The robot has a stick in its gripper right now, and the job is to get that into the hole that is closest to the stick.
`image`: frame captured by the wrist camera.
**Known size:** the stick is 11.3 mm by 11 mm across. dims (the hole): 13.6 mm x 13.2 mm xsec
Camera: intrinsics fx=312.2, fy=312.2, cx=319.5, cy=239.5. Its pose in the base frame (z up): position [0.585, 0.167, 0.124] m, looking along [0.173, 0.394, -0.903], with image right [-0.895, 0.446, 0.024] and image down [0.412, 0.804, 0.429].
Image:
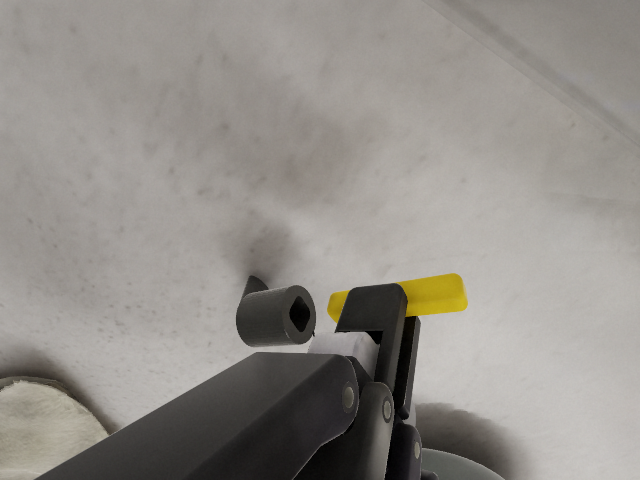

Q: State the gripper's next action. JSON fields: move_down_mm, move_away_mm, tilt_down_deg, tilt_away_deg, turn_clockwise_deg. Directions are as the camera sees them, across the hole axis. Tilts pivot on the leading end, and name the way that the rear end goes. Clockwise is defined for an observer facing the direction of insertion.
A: {"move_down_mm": 0.5, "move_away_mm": 0.1, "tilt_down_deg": 0, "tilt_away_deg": 0, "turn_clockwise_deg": 11}
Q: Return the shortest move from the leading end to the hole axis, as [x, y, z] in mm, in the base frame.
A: [0.1, 0.4, 0.2]
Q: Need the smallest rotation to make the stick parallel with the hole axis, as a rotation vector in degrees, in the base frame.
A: [0, 0, 0]
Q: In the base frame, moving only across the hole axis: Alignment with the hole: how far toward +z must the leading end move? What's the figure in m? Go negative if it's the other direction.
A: +0.0002
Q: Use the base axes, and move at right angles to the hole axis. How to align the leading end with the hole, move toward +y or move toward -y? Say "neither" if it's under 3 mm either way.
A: neither
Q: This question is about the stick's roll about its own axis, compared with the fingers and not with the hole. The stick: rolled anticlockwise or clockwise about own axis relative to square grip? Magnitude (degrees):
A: Anticlockwise, 6.3°
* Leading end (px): (331, 308)
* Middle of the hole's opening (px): (300, 313)
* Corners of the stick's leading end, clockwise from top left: (328, 291), (339, 305), (335, 326), (323, 312)
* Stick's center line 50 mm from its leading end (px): (456, 291)
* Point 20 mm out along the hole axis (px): (338, 308)
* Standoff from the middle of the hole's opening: 0.0168 m
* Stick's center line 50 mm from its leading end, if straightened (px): (456, 292)
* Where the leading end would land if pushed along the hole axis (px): (299, 312)
